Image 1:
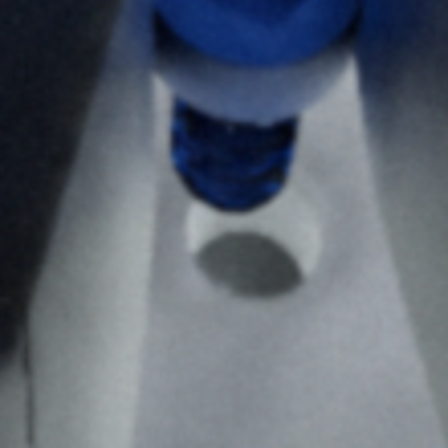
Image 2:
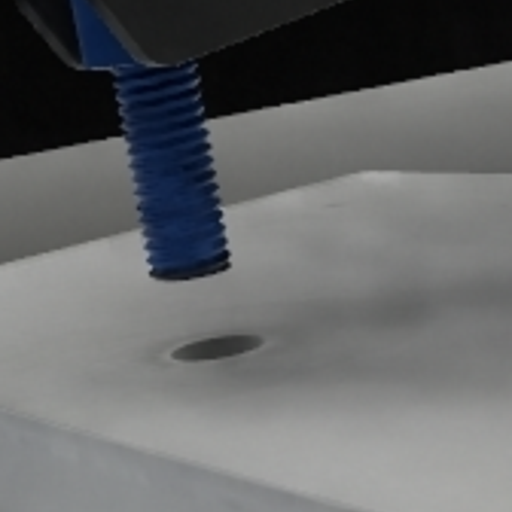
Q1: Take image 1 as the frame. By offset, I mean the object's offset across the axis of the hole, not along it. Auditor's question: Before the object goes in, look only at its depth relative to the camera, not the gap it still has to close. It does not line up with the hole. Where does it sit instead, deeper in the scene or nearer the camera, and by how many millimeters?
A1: Deeper in the scene, 2.0 mm

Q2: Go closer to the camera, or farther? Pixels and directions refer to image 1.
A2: Closer.

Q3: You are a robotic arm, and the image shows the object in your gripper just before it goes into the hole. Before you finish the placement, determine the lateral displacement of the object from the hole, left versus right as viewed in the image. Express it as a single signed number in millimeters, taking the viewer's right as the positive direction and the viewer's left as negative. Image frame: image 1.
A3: -2.2 mm

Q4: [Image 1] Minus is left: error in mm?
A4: -2.2 mm

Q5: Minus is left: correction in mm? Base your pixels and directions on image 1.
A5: 2.2 mm
